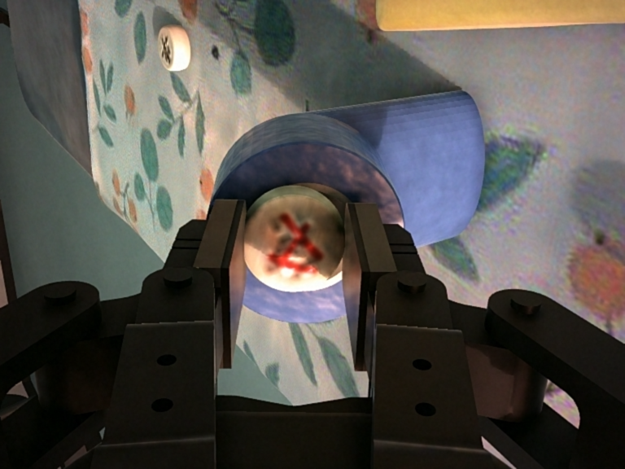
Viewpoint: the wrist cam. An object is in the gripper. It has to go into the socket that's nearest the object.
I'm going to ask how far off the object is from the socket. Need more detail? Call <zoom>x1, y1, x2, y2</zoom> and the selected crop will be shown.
<zoom>210, 100, 460, 350</zoom>
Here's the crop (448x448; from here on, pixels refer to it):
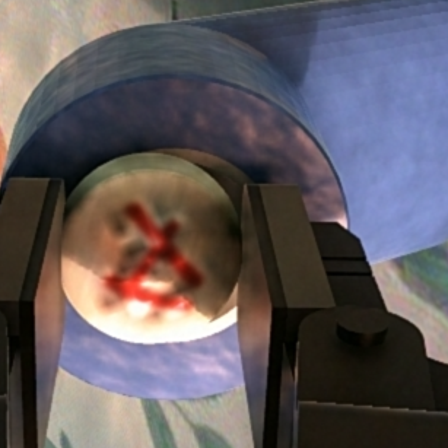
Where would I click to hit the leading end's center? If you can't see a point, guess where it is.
(148,236)
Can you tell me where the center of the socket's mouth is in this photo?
(171,248)
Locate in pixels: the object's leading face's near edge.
(142,150)
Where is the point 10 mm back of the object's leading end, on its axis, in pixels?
(149,260)
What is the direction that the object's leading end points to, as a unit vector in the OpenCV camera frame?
[-0.03, -0.31, 0.95]
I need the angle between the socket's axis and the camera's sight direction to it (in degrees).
25.2
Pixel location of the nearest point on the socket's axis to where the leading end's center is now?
(172,258)
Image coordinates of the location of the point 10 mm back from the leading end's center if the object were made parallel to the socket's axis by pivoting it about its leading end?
(150,268)
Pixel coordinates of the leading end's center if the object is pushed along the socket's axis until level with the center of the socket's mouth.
(148,226)
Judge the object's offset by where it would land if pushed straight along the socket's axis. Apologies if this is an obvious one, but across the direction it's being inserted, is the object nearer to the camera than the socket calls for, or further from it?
nearer
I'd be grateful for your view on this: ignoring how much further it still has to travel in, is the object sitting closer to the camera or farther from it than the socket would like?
closer
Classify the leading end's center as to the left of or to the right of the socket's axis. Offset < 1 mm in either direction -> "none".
Left
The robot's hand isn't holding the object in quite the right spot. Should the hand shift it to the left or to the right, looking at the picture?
It should shift it to the right.
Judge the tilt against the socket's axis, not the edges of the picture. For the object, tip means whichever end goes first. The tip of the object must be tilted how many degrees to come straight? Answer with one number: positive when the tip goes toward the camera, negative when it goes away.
+6.5°
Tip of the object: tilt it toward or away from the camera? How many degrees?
Toward, 6.5°
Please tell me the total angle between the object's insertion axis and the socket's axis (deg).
6.5
